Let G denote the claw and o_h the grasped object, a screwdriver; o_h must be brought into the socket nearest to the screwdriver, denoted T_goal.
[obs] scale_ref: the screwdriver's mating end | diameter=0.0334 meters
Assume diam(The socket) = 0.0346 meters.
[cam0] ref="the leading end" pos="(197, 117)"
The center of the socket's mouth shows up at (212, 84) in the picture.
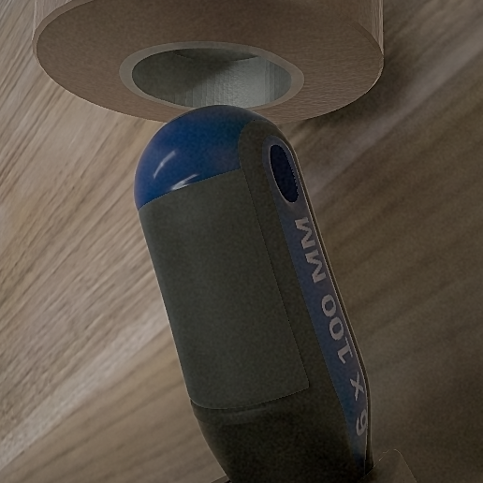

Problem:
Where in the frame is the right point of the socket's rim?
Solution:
(290, 88)
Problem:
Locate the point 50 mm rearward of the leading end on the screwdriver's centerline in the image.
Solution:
(269, 354)
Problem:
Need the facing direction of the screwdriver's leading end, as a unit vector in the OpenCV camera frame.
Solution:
[-0.29, -0.95, 0.11]
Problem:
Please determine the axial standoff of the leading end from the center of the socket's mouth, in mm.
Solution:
9 mm
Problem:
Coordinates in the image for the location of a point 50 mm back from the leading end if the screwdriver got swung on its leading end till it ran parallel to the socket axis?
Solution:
(189, 364)
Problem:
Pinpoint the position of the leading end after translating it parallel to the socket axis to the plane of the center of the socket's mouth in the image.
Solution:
(198, 77)
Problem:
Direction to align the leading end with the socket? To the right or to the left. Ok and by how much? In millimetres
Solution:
right, 3 mm
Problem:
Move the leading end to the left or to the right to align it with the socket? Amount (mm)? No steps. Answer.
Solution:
right, 3 mm
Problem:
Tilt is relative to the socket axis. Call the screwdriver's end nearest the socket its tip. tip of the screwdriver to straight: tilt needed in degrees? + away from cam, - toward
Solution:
-3°
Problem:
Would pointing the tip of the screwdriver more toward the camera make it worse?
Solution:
No
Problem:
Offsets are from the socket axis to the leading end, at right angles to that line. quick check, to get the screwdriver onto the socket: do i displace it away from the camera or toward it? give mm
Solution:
away from the camera, 4 mm
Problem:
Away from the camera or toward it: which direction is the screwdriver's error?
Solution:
Toward the camera.
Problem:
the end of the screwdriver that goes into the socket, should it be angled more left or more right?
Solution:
right
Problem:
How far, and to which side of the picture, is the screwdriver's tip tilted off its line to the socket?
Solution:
18° to the left
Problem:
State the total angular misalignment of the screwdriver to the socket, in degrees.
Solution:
18°
